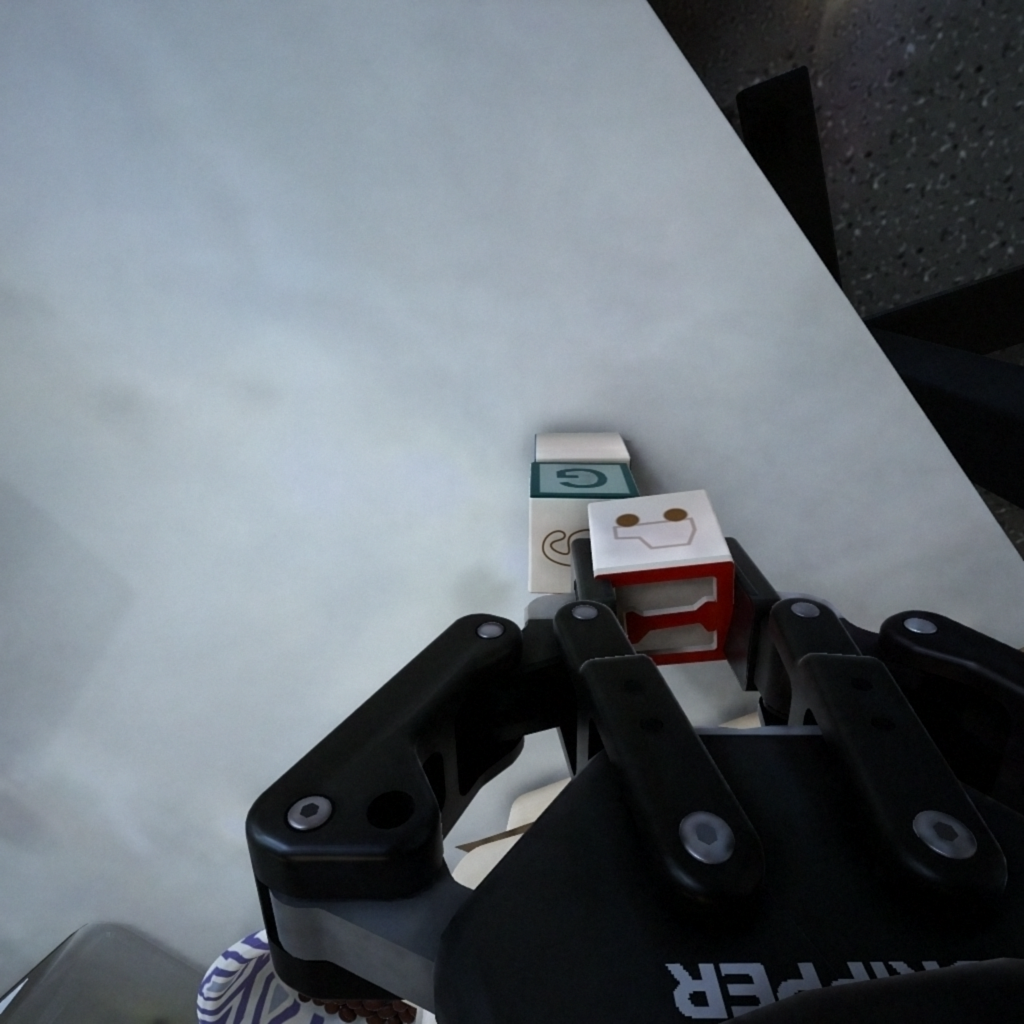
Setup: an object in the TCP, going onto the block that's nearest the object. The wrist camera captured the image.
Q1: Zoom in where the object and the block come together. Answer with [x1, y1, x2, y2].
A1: [460, 380, 840, 760]
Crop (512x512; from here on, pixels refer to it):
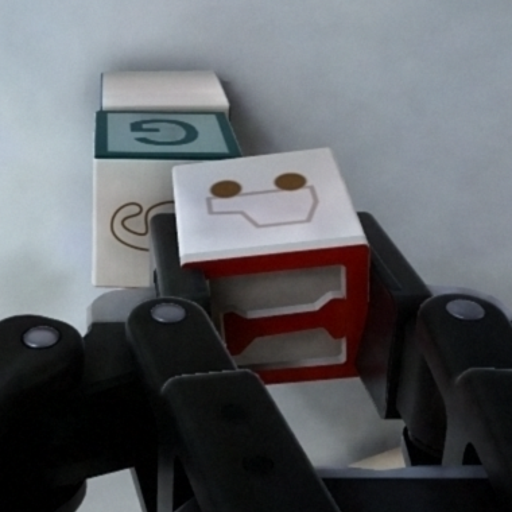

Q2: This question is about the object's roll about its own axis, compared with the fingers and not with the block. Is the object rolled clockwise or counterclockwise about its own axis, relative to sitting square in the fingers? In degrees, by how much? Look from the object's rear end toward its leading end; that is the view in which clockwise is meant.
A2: 9° counterclockwise

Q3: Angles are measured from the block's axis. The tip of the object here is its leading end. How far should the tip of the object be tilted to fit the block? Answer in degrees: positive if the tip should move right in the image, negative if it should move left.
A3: -4°

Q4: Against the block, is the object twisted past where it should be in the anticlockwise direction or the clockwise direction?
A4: anticlockwise

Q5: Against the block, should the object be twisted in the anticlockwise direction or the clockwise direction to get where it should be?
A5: clockwise

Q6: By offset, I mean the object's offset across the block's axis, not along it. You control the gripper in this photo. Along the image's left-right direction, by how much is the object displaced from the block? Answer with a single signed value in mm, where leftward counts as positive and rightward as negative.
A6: -18 mm

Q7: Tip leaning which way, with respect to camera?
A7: Toward the camera.

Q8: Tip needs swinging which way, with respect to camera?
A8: Away from the camera.

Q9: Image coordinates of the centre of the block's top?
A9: (166, 226)

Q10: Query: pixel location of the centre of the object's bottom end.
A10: (255, 217)

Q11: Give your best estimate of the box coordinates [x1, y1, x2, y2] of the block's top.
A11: [91, 155, 246, 292]

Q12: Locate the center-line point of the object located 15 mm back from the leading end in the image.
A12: (265, 266)

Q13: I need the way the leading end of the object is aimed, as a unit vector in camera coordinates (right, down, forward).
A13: [0.05, -0.55, 0.83]

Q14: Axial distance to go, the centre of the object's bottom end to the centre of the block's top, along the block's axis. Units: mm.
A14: 4 mm

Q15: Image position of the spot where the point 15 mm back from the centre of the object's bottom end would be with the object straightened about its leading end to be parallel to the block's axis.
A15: (268, 253)

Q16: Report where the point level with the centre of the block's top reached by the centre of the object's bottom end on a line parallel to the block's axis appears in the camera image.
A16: (252, 210)
